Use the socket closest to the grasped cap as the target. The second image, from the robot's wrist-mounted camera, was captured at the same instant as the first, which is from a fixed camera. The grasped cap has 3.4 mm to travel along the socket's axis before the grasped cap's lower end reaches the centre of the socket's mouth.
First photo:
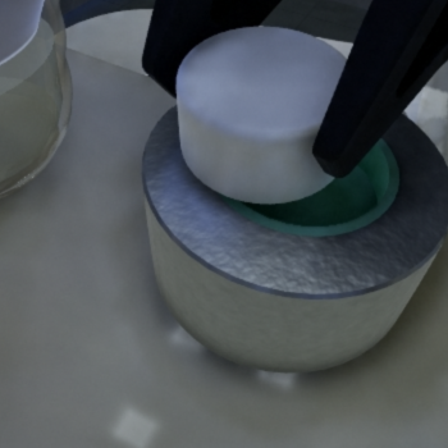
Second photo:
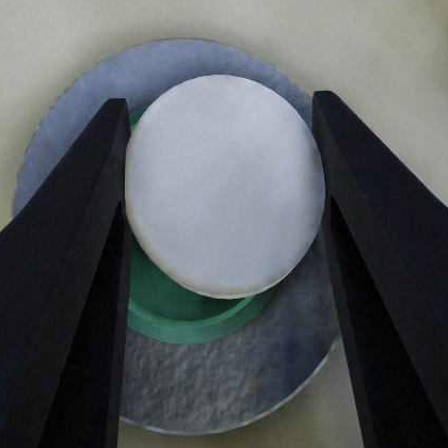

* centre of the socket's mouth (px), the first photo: (303, 158)
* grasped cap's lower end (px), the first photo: (264, 137)
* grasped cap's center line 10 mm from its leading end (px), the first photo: (267, 95)
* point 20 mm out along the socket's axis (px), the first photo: (321, 67)
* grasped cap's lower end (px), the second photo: (223, 190)
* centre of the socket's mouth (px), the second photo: (182, 212)
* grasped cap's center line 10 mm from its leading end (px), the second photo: (222, 180)
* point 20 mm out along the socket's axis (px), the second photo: (173, 211)
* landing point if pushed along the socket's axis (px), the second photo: (223, 190)
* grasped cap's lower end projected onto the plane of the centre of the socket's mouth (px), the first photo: (262, 151)
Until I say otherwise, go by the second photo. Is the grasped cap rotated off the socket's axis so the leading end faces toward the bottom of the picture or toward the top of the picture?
down
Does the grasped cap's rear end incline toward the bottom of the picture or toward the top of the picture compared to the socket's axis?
up
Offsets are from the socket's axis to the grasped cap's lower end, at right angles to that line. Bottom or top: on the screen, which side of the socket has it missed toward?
top
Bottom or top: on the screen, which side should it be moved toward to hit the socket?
bottom
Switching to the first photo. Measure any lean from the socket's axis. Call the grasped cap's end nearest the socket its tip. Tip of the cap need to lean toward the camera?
Yes
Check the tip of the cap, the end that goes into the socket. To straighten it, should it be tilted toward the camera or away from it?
Toward the camera
